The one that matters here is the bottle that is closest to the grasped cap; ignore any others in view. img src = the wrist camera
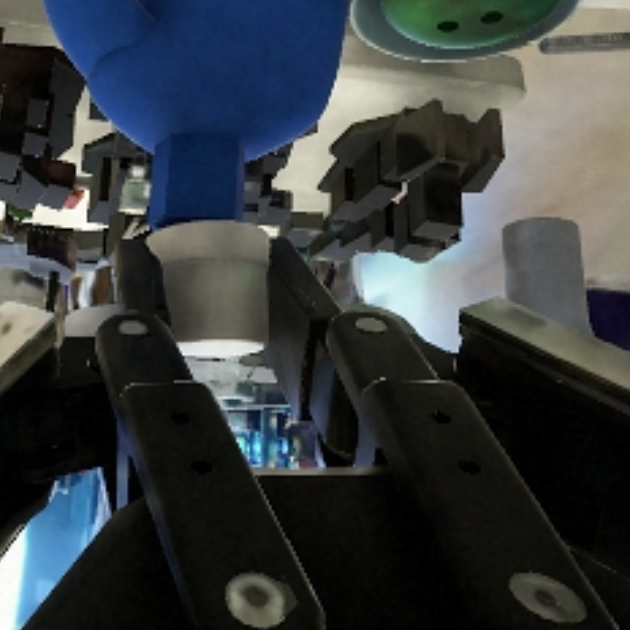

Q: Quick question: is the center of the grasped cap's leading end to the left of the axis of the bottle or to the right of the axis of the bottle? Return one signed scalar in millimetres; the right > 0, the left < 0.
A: 2.5
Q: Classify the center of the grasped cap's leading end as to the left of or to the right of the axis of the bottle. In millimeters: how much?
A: 2.5 mm right
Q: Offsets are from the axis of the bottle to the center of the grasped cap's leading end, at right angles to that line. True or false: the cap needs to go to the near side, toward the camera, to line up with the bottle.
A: False
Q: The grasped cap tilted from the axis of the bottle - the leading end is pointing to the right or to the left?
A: Left
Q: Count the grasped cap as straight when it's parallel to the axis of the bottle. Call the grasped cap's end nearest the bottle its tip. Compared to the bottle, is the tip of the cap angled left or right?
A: Left.
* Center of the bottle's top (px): (194, 229)
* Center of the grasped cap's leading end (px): (205, 239)
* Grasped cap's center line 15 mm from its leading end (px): (210, 309)
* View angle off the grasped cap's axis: 73°
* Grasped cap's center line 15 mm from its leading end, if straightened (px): (201, 309)
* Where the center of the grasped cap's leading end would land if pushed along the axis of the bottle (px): (206, 224)
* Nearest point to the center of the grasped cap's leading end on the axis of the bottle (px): (193, 244)
